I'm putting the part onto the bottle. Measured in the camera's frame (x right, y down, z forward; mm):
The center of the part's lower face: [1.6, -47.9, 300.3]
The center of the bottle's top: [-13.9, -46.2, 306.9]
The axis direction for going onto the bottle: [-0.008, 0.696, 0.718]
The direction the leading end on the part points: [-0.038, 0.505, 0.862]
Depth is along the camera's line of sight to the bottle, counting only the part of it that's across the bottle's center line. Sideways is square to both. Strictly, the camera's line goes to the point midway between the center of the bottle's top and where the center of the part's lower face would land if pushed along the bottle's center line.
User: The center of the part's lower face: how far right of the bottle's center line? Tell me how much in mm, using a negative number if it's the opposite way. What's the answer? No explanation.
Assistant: 15.4
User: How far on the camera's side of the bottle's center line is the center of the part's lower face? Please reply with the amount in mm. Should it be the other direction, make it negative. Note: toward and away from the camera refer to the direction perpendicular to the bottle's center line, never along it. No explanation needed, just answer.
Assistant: 3.6
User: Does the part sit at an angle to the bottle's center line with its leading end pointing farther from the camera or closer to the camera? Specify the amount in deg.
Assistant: 14° farther
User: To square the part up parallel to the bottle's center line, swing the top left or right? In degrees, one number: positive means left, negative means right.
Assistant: 1
